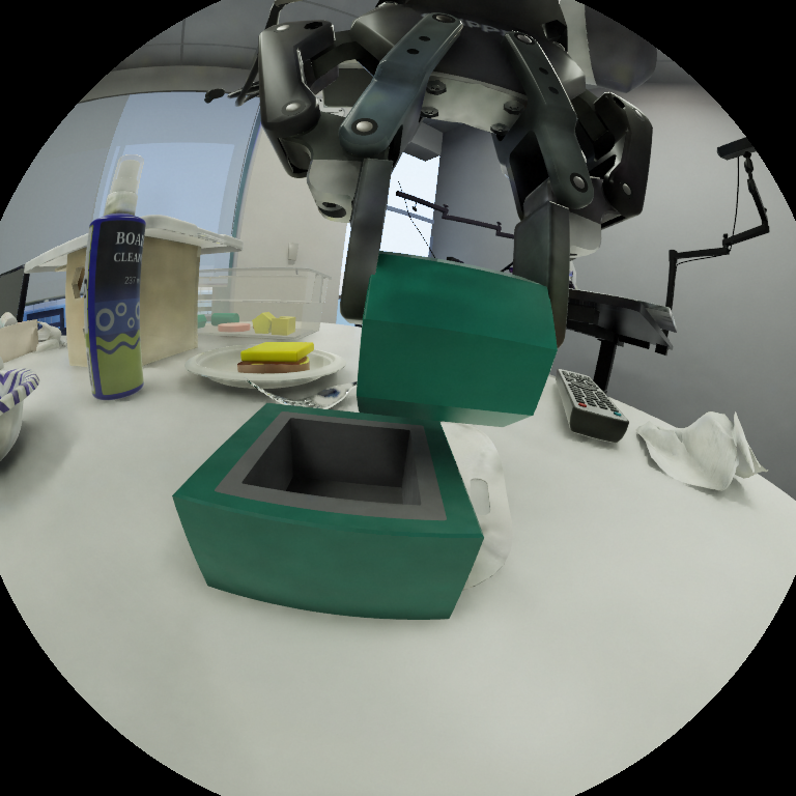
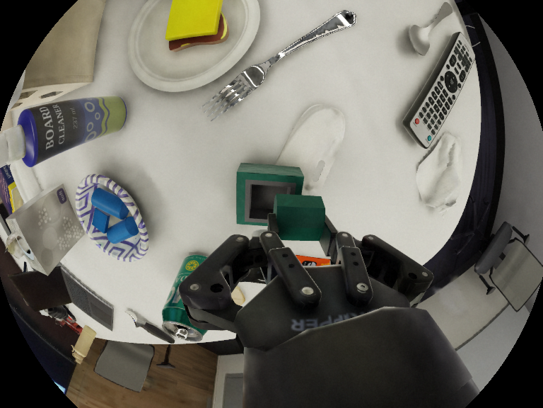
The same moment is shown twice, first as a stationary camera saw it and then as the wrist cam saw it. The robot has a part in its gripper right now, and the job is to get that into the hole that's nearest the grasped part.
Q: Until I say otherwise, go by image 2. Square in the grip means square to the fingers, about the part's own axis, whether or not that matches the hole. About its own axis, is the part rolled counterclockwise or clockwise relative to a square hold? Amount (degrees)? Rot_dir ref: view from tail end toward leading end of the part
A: clockwise, 1.0°

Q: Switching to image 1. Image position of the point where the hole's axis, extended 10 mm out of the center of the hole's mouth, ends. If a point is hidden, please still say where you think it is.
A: (341, 419)

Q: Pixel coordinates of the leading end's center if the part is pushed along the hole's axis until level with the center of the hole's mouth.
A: (424, 446)

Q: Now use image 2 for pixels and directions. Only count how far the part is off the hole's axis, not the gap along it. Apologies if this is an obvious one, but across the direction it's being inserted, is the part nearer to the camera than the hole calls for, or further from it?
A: nearer

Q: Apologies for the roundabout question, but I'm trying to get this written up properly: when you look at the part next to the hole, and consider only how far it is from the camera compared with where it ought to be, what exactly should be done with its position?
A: Move it farther from the camera

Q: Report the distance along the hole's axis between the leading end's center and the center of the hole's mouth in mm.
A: 14 mm

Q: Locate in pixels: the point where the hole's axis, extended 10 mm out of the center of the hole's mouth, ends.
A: (269, 208)

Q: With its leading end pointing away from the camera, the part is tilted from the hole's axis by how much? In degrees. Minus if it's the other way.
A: -11.9

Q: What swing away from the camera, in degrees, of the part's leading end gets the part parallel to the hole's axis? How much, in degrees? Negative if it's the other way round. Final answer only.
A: 11.9

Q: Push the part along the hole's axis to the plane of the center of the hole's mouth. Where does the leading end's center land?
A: (293, 197)

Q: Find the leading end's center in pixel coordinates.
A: (294, 203)

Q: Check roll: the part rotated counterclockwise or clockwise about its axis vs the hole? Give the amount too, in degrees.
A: counterclockwise, 0.5°

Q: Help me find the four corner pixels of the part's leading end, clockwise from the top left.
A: (274, 194), (316, 197), (312, 212), (273, 210)

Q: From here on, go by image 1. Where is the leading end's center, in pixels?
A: (431, 404)

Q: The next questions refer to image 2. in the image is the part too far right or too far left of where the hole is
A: too far right

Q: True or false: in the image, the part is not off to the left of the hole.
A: True

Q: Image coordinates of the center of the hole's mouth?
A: (269, 203)

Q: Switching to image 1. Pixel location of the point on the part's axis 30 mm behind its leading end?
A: (453, 300)

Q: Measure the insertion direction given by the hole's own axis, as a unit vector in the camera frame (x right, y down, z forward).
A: [-0.11, 0.94, 0.31]

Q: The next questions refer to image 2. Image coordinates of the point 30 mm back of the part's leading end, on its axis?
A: (298, 226)

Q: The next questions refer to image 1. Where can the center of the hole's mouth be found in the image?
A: (340, 453)

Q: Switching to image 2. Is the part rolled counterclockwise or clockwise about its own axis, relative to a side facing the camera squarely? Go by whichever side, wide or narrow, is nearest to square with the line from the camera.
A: clockwise

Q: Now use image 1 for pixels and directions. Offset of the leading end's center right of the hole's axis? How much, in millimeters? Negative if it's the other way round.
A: 24
